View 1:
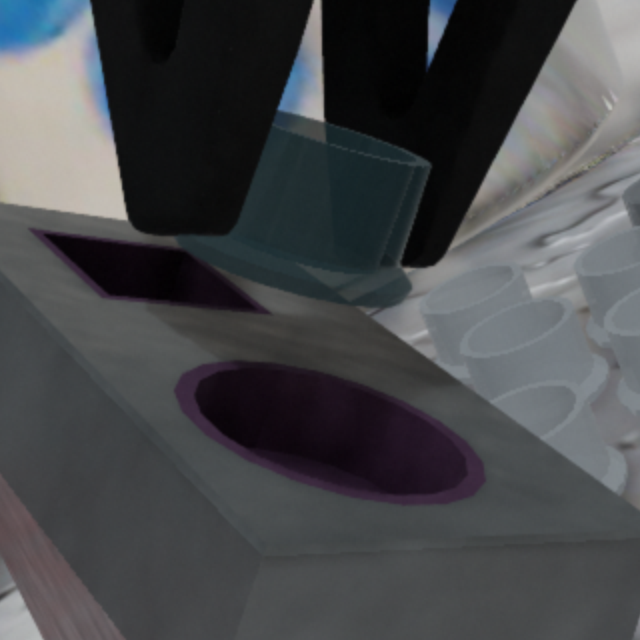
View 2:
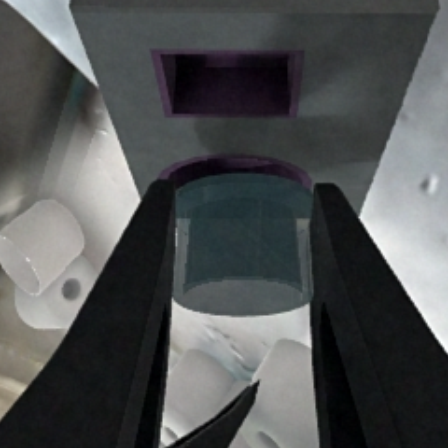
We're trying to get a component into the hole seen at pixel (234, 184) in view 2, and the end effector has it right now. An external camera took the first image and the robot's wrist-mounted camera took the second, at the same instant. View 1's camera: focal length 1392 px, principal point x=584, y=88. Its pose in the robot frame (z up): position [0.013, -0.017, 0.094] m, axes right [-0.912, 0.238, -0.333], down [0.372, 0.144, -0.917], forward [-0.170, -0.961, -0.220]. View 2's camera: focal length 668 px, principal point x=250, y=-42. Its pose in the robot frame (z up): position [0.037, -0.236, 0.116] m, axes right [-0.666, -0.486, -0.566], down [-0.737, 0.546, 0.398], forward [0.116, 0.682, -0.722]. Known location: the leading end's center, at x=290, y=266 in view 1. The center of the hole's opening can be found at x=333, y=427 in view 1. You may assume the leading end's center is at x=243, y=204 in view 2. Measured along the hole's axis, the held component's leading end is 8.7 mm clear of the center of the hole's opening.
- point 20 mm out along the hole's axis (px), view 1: x=410, y=207
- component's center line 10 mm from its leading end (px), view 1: x=323, y=165
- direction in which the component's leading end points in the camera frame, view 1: [-0.31, 0.95, 0.01]
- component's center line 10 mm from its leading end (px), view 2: x=243, y=274
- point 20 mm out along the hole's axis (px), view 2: x=232, y=310
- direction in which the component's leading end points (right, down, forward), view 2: [-0.01, -0.75, 0.67]
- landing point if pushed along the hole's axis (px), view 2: x=243, y=148
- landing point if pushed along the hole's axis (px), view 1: x=261, y=353

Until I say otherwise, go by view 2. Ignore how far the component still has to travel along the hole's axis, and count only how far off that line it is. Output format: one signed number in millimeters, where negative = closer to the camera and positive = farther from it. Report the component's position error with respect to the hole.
-16

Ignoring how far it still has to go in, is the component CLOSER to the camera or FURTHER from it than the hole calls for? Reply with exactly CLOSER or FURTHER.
CLOSER

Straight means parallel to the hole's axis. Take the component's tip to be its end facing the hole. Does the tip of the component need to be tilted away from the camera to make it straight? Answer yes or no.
no

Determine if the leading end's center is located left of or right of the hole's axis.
right

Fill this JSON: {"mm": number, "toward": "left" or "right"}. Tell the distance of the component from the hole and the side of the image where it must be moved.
{"mm": 1, "toward": "left"}

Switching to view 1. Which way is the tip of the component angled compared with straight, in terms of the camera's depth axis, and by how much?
Toward the camera, 3°

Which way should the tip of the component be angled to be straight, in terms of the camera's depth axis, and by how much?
Away from the camera, 3°

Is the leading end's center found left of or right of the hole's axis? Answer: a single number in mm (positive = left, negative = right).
8
